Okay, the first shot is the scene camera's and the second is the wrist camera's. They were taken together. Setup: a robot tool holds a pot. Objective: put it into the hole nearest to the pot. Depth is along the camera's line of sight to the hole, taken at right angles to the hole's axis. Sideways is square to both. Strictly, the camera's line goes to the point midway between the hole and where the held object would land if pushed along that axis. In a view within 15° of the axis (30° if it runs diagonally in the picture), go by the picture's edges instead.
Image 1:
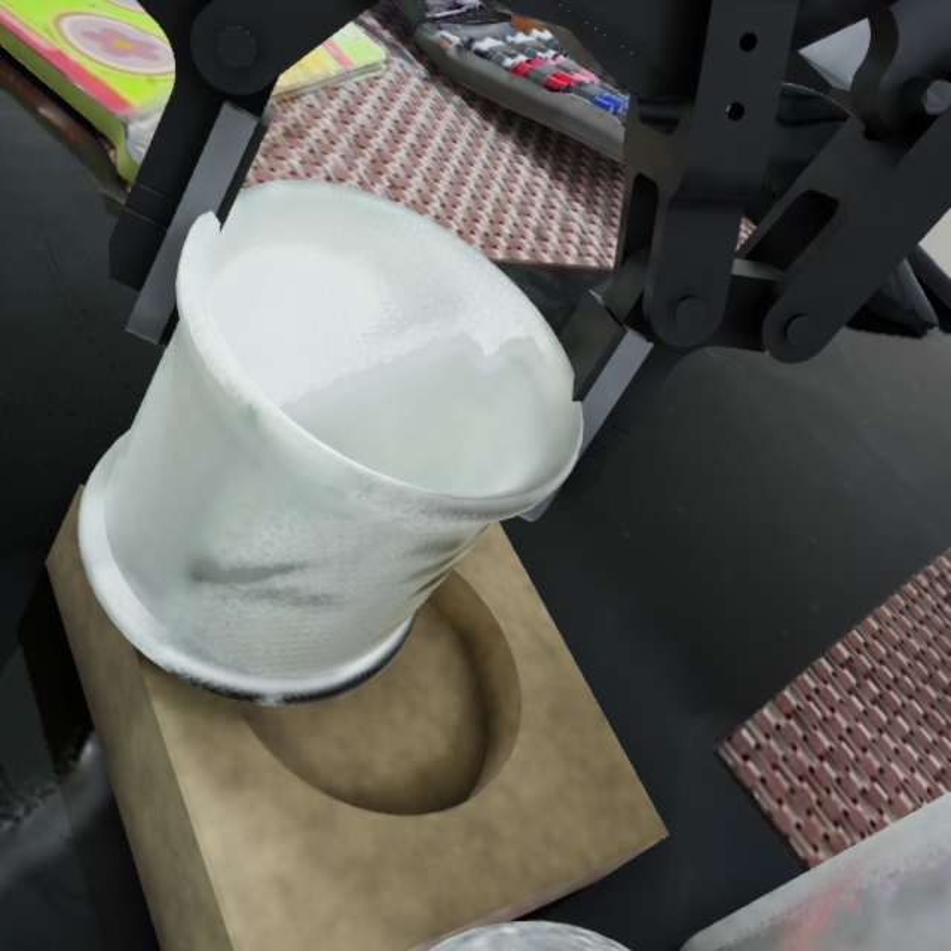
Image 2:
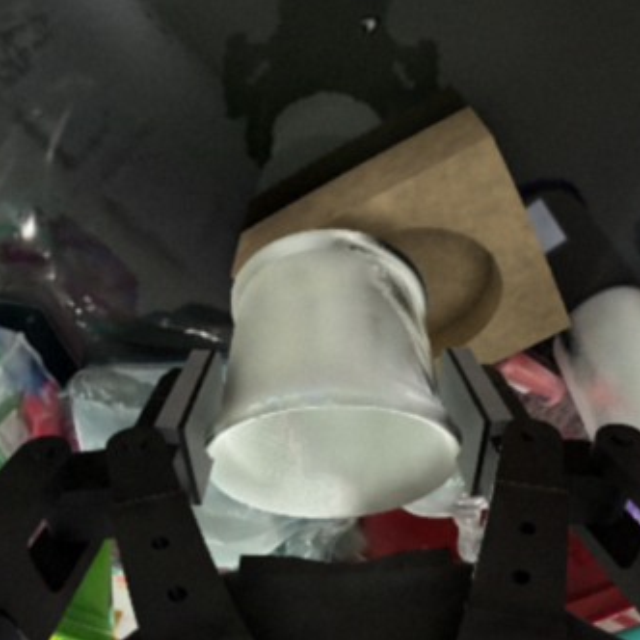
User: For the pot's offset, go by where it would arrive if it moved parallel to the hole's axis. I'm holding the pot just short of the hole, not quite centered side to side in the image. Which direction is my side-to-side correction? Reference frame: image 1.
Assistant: Rightward.
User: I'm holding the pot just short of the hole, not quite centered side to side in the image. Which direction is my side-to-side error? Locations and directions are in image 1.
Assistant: Leftward.
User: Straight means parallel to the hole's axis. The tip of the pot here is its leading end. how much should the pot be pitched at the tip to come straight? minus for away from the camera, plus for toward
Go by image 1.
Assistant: +2°
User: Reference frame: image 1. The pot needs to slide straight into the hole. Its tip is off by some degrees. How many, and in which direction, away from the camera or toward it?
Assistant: 2 degrees, away from the camera.
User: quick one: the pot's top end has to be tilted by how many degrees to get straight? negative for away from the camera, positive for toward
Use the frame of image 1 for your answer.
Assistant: -2°
